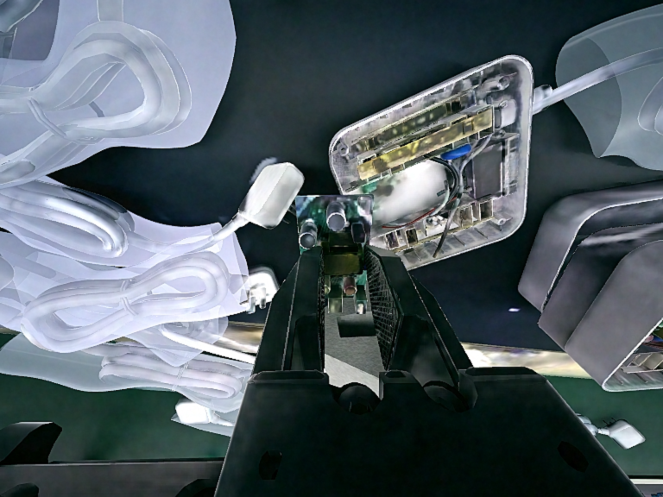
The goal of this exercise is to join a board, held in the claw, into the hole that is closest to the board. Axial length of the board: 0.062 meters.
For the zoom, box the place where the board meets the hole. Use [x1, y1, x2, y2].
[190, 190, 420, 420]
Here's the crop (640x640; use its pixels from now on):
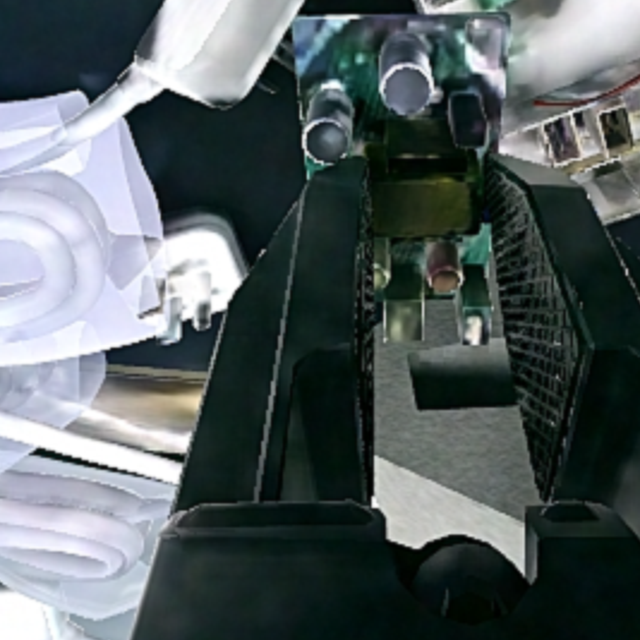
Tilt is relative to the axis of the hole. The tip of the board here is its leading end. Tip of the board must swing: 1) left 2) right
2
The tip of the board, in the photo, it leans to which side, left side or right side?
left
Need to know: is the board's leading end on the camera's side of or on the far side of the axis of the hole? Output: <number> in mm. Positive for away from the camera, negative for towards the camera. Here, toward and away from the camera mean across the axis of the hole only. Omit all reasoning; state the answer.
1
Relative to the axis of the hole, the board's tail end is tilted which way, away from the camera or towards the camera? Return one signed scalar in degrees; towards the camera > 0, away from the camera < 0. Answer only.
1
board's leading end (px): (403, 321)
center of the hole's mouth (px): (498, 371)
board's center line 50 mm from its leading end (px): (404, 99)
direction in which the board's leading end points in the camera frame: [0.01, 0.85, 0.53]
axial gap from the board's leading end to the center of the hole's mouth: 16 mm
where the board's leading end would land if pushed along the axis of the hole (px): (411, 374)
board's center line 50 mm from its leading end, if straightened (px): (371, 99)
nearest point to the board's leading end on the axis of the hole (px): (496, 317)
